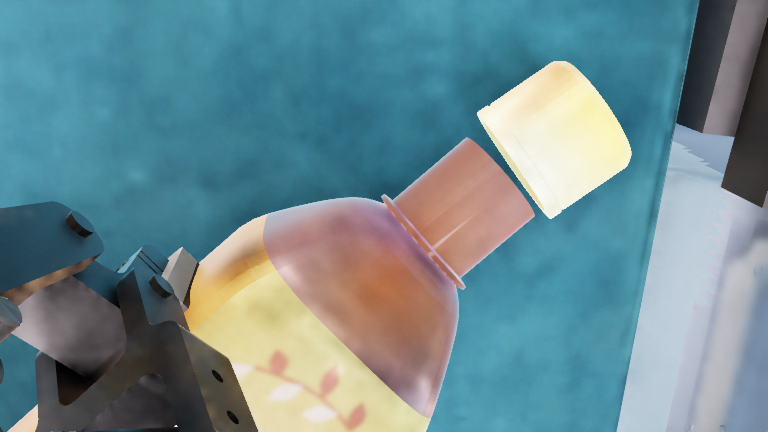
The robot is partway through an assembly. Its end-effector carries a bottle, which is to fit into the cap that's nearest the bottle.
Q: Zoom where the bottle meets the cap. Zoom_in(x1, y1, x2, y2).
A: zoom_in(260, 32, 660, 432)
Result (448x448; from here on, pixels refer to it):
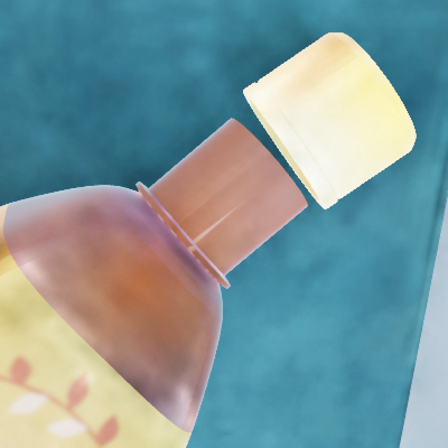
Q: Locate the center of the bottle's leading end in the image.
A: [269, 161]
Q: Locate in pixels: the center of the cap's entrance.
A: [283, 150]
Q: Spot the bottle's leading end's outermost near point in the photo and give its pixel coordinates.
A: [274, 157]
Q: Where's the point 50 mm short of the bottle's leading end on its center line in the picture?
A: [94, 313]
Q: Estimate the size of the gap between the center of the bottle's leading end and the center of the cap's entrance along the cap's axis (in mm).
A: 4.0 mm
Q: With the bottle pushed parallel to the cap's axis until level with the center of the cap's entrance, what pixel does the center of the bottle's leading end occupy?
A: [284, 151]
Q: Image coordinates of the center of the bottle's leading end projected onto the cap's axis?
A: [268, 160]
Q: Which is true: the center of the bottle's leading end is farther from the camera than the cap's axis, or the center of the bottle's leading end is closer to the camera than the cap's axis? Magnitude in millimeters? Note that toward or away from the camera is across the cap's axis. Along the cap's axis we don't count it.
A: Hard to tell from this view: somewhere between 5.0 mm closer and 16.0 mm farther. I'd look again from closer, or from another side.
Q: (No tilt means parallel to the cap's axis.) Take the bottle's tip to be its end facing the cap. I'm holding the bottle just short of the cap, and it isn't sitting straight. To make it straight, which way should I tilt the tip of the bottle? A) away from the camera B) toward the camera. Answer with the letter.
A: B
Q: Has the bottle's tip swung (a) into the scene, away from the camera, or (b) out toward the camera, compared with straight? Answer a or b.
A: a
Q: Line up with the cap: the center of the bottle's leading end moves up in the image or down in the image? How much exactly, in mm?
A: Up, 0.3 mm
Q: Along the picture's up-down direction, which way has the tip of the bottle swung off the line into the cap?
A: Upward
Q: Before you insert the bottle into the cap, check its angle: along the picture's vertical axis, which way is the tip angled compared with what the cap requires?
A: Up
